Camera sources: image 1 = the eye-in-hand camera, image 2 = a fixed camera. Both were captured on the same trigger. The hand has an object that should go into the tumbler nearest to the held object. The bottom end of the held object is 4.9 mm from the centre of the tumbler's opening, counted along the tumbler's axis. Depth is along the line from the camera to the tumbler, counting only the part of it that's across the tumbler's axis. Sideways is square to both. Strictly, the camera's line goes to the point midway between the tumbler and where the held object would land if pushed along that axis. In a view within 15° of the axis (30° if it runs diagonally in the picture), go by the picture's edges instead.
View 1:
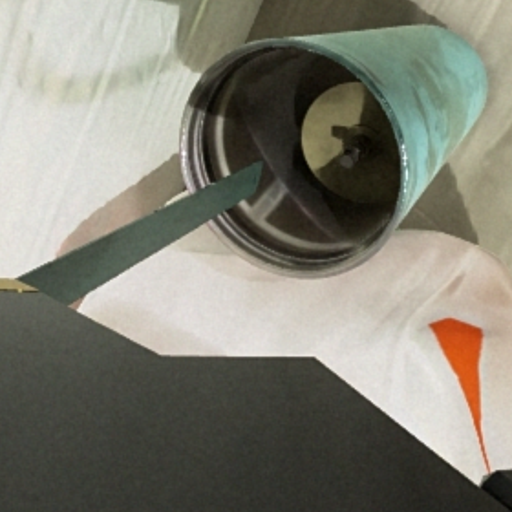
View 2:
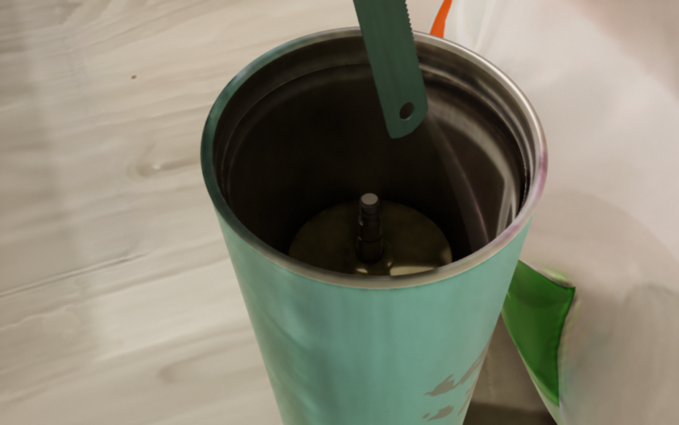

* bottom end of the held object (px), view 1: (260,173)
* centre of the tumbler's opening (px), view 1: (284,160)
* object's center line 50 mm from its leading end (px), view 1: (223,193)
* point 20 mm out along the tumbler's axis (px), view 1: (262,173)
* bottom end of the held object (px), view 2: (408,133)
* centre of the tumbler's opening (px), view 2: (373,138)
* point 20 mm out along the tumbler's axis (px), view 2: (376,84)
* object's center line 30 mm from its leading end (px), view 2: (387,44)
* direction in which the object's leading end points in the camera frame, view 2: [0.23, 0.64, 0.74]
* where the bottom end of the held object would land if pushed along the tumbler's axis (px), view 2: (407,145)
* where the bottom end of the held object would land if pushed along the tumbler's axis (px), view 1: (265,170)
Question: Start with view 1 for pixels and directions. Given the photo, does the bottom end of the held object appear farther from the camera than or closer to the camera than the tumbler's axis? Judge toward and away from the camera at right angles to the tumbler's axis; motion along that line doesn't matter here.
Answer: farther
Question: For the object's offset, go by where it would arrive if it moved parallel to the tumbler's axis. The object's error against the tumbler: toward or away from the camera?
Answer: Away
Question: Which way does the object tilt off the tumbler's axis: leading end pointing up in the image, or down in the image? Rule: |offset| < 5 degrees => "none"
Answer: none
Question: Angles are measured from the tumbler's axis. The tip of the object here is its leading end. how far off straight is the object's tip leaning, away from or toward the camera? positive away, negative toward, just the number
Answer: +13°
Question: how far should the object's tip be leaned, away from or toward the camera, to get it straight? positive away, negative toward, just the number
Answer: -13°
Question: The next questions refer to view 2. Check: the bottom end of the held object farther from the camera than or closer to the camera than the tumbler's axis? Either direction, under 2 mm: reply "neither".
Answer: neither
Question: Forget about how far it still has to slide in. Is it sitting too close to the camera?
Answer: Yes
